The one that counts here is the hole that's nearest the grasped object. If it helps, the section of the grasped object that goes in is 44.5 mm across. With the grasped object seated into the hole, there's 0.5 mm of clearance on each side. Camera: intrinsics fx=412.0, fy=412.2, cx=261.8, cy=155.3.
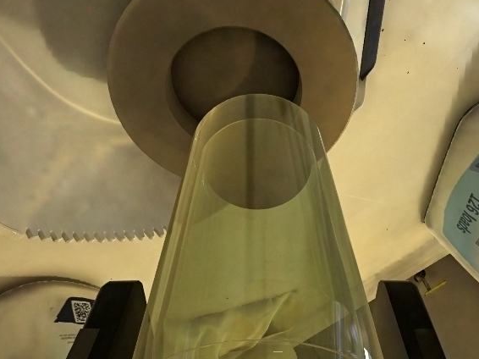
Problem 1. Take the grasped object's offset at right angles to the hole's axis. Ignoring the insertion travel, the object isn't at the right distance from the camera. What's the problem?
It's too far from the camera.

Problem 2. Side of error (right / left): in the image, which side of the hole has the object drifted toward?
Right

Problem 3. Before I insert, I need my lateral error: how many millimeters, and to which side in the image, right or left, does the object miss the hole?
8.6 mm, right

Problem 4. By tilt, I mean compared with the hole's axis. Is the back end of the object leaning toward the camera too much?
Yes

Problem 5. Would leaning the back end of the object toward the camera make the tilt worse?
Yes
